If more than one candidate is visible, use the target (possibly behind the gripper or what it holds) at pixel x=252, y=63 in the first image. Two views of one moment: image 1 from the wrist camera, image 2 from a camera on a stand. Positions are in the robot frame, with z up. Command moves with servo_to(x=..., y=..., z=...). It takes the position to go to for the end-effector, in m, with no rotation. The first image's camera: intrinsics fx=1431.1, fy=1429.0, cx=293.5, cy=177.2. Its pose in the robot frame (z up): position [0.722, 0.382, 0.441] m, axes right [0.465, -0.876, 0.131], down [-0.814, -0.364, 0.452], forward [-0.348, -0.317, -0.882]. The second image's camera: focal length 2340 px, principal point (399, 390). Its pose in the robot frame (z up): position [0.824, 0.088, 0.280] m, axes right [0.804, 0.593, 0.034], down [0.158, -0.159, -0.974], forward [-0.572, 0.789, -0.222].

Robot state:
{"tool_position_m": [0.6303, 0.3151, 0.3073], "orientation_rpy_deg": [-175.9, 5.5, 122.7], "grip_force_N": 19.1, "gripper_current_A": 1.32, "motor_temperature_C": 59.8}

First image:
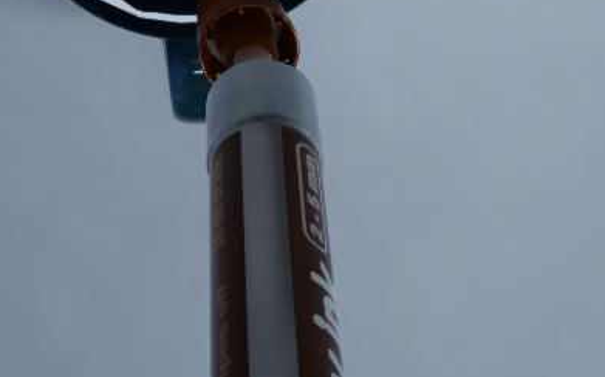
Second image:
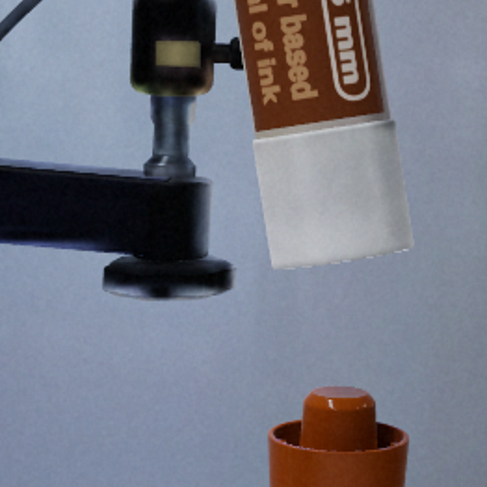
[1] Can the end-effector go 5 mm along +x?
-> servo_to(x=0.6353, y=0.3151, z=0.3073)
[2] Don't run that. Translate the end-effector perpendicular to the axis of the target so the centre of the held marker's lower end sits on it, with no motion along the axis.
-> servo_to(x=0.6305, y=0.3148, z=0.3073)
